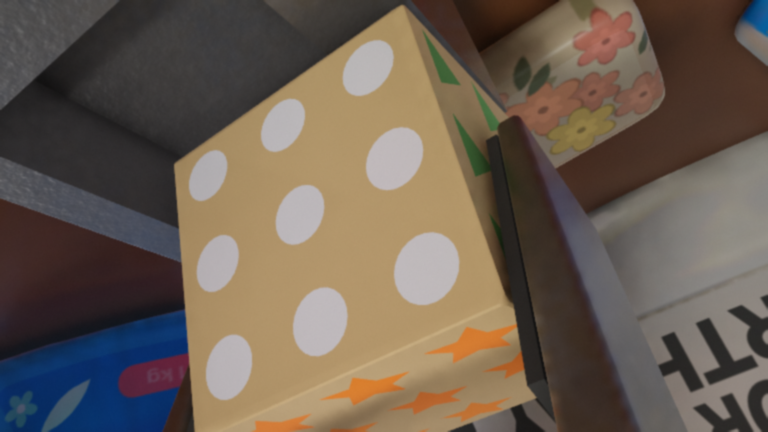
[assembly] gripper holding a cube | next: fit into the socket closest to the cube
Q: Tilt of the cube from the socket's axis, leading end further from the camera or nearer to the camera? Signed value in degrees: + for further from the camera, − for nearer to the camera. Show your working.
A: Leading end at (363, 147)
50 mm back along its center line: (423, 374)
If it were straight, that would be at (433, 368)
The difference has a component of 3.9 px further from the camera
At about 2.0 px/mm, that's 3.9 / 2.0 = 2.0 mm
Its back end leans asin(2.0 / 50) = 2° that way, so its leading end points nearer to the camera
Final answer: -2

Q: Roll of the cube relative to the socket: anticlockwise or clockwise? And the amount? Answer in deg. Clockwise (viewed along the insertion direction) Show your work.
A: Across its leading end, its midline runs from (268, 206) to (474, 79)
Matched to the socket, that would run from (267, 205) to (475, 80)
So it's rolled about 1° anticlockwise
Final answer: Anticlockwise, 1°

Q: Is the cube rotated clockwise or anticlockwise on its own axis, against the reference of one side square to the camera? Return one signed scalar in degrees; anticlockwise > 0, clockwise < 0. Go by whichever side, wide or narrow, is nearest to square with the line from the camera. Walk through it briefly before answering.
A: Across its leading end, its midline runs from (268, 206) to (474, 79)
Square to the camera, that would run from (238, 180) to (488, 114)
So it's rolled about 27° anticlockwise
Final answer: +27

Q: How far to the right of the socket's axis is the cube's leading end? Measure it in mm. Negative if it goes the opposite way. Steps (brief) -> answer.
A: Leading end at (363, 147), socket at (200, 126)
Gap along the axis ≈ 7.1 mm
Pushed straight in, it lands at (355, 122)
Its miss has a component of 151.2 px to the right
Scale that way ≈ 4.84 px/mm
Offset = 151.2 / 4.84 = 31.2 mm
Final answer: +31.2

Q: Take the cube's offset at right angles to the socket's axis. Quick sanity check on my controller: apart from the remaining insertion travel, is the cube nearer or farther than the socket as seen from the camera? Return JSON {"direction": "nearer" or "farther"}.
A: {"direction": "farther"}

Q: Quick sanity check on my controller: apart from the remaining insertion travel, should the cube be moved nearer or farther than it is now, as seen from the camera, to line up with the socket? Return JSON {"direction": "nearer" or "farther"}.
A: {"direction": "nearer"}

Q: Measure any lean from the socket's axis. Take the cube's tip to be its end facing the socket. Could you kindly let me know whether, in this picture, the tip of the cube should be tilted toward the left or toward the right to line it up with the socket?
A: The tip should be tilted toward the left.

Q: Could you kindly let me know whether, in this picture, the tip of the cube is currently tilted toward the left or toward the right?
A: The tip is tilted toward the right.
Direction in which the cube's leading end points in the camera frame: [-0.22, -0.84, 0.50]
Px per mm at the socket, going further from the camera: 3.5
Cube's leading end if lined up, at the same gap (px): (204, 153)
